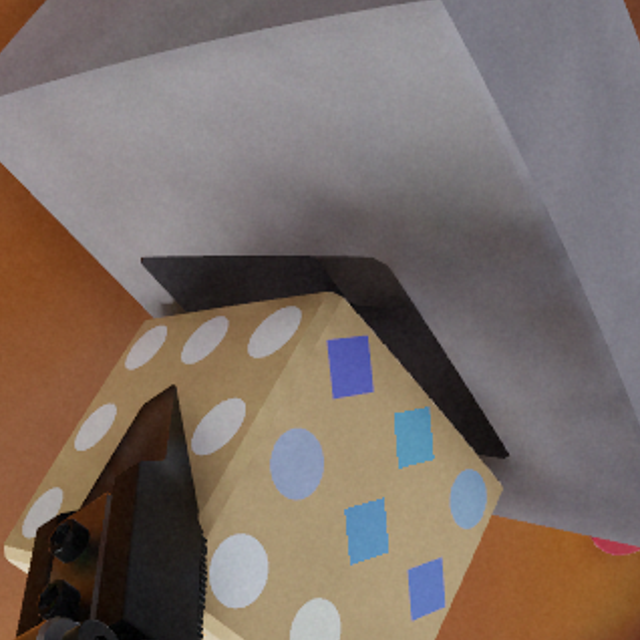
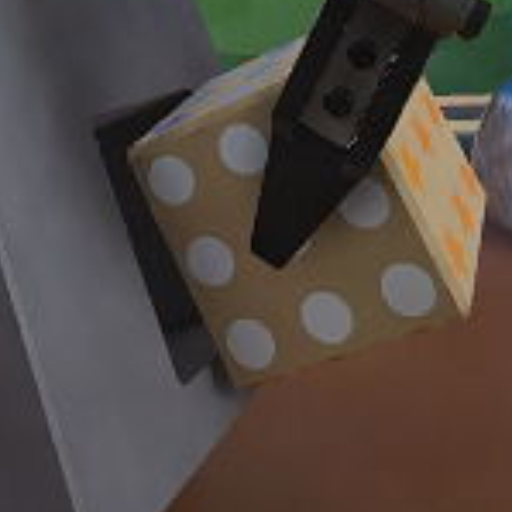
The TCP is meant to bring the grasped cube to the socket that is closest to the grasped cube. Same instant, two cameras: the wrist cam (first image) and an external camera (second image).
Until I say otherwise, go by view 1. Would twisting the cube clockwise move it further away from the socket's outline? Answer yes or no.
No

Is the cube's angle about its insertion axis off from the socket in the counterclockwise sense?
Yes.

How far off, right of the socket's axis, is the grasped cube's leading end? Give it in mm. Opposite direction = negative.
2.9

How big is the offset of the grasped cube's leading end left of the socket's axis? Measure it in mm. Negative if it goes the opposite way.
-2.9

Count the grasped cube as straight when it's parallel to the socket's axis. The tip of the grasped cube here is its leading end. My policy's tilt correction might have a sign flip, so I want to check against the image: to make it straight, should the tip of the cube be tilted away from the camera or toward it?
The tip should be tilted toward the camera.

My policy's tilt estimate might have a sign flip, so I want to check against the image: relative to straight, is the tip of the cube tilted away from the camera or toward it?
The tip is tilted away from the camera.

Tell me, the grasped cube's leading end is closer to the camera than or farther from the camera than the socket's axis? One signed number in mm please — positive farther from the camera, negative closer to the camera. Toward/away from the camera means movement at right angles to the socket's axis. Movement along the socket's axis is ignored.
8.6
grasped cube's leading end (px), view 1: (323, 395)
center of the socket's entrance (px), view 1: (325, 356)
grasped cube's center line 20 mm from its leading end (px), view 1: (273, 486)
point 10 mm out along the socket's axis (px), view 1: (300, 403)
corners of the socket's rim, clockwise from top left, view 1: (134, 257), (382, 257), (513, 460), (288, 422)
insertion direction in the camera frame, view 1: [0.45, -0.86, 0.25]
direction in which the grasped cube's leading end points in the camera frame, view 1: [0.45, -0.84, 0.30]
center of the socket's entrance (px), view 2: (187, 215)
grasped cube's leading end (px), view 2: (218, 218)
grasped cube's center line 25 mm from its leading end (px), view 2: (310, 181)
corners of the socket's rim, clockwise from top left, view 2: (88, 117), (191, 87), (270, 297), (181, 390)
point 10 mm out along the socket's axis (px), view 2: (224, 200)
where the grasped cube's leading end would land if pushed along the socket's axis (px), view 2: (207, 222)
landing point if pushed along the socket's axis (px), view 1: (330, 381)

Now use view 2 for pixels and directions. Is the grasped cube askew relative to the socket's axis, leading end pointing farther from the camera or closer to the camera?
farther
